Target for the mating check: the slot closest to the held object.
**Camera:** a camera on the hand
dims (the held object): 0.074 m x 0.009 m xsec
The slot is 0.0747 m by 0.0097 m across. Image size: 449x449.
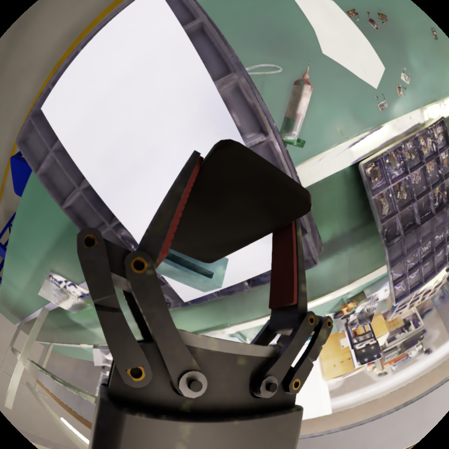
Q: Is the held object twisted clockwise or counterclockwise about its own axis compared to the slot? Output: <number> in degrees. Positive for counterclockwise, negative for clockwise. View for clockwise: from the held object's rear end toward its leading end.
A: 3
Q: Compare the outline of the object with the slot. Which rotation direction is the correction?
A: Clockwise
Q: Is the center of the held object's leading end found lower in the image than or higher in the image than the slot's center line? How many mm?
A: higher, 10.3 mm
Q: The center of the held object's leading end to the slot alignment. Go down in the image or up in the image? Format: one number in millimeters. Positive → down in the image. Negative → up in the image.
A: 10.3
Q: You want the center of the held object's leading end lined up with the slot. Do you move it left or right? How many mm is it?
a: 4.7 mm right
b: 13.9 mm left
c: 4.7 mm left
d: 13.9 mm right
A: d
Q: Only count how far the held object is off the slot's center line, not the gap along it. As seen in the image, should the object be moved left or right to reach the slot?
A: Right
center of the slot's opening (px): (187, 264)
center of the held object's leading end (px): (182, 250)
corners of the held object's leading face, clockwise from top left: (158, 236), (207, 257), (205, 263), (155, 242)
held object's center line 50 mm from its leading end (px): (199, 236)
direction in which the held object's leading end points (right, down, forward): [-0.50, 0.38, 0.78]
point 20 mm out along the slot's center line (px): (193, 260)
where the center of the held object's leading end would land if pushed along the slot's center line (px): (177, 254)
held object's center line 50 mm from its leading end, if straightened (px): (199, 235)
